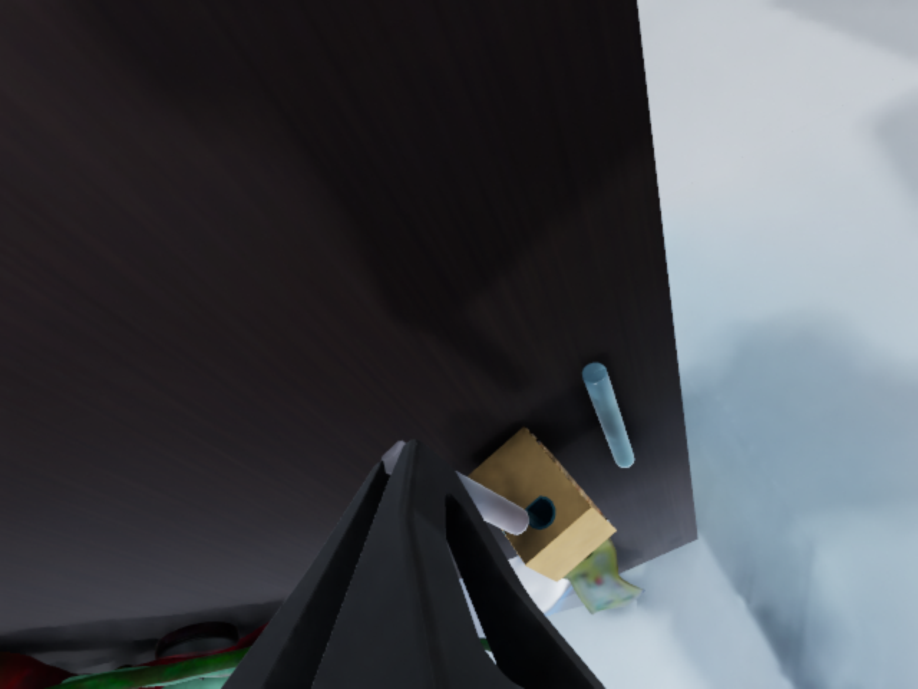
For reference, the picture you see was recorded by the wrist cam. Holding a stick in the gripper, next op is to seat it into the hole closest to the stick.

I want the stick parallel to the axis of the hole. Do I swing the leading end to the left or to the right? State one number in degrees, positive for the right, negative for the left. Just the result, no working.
-6

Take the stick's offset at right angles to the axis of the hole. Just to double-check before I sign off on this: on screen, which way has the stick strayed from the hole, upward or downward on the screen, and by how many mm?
Downward, 5.9 mm

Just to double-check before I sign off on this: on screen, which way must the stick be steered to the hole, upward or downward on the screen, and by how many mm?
Upward, 5.9 mm

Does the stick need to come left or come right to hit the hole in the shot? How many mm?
Right, 2.2 mm

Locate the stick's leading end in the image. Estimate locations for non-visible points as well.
(517, 521)

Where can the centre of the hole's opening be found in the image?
(539, 512)

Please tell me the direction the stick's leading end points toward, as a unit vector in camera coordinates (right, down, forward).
[0.56, 0.48, 0.68]

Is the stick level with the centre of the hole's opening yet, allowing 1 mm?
no

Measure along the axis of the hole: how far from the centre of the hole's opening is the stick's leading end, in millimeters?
13.8 mm

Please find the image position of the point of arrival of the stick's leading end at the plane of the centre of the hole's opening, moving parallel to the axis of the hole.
(534, 532)
